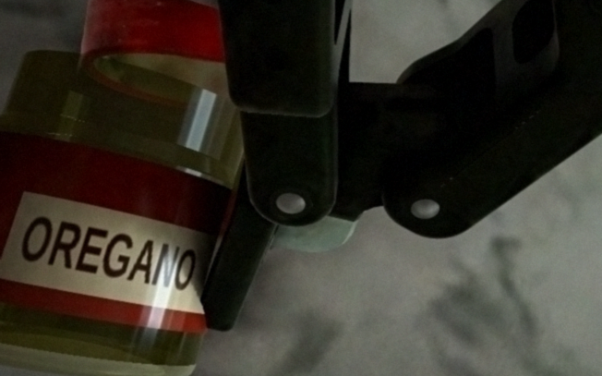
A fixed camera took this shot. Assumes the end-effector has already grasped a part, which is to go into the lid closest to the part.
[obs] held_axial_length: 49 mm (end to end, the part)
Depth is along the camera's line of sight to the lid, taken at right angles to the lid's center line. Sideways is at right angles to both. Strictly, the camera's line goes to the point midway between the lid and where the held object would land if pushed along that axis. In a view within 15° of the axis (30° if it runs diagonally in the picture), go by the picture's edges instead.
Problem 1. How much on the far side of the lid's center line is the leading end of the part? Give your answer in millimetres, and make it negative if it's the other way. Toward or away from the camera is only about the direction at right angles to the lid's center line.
-1.2

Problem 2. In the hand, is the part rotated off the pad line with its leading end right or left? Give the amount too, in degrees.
Left, 1 deg
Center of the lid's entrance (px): (203, 87)
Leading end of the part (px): (141, 92)
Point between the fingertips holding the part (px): (91, 262)
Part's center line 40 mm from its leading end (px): (74, 310)
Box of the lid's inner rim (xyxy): [87, 52, 310, 114]
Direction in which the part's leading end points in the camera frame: [0.18, -0.95, 0.25]
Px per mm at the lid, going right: 5.5
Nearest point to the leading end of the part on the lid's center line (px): (200, 103)
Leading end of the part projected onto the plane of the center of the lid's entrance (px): (144, 76)
